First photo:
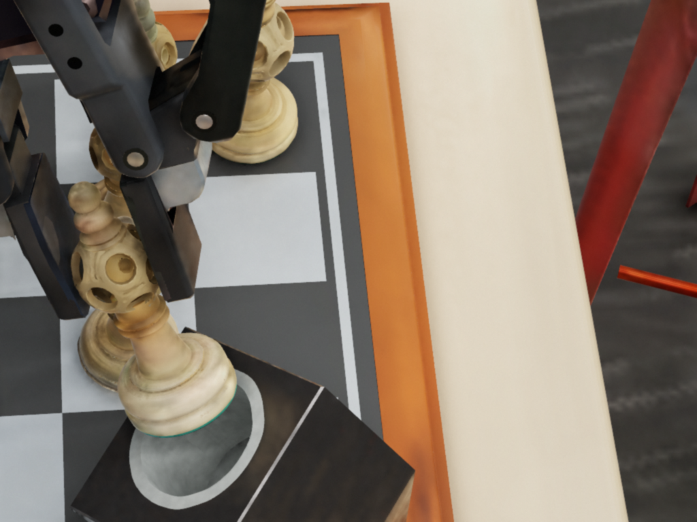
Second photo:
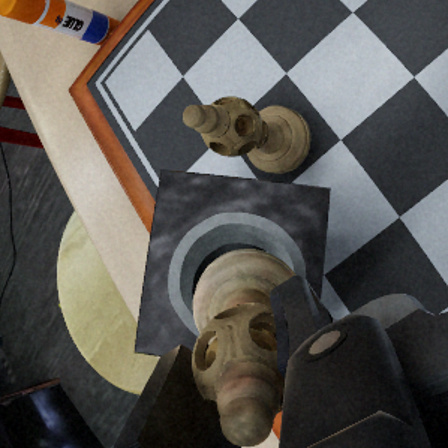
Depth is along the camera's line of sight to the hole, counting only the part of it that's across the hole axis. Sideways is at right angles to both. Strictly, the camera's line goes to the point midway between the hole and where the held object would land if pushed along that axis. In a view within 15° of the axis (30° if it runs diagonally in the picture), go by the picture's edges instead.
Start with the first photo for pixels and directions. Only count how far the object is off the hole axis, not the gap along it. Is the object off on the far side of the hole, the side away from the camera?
Yes
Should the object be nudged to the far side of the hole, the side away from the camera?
No
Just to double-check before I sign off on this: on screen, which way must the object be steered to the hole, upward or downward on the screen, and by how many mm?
Downward, 5 mm
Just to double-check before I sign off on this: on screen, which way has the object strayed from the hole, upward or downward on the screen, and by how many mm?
Upward, 5 mm
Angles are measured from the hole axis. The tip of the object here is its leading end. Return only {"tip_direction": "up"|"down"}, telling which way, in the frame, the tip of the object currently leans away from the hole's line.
{"tip_direction": "down"}
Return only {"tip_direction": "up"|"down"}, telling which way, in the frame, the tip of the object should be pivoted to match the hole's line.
{"tip_direction": "up"}
